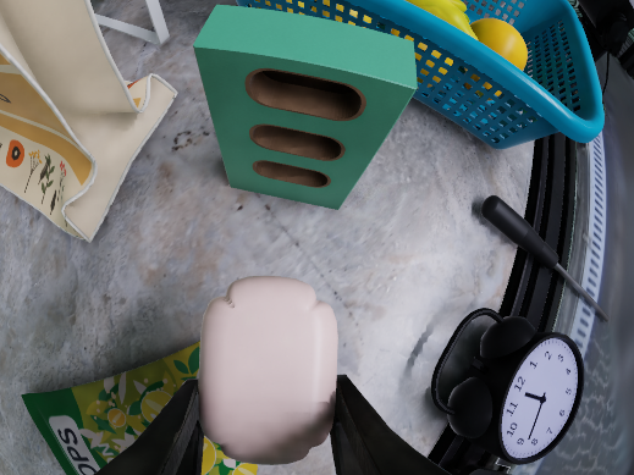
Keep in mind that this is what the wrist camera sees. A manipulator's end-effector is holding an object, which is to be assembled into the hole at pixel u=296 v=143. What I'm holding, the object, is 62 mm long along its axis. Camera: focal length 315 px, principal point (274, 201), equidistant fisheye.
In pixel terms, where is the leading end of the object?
(271, 276)
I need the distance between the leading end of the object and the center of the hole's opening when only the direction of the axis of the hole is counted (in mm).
65
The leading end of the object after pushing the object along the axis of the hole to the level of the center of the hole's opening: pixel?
(307, 107)
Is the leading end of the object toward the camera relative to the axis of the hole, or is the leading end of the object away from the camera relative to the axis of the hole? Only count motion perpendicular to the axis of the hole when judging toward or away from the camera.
toward
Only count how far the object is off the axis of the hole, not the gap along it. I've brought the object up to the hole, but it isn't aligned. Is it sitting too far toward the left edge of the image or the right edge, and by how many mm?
The right edge, 1 mm
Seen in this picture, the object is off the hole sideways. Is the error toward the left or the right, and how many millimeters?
Toward the right, 1 mm
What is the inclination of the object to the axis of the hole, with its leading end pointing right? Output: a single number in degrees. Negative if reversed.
-10
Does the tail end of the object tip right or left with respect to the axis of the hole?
right
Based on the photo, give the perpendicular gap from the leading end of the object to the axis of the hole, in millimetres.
29
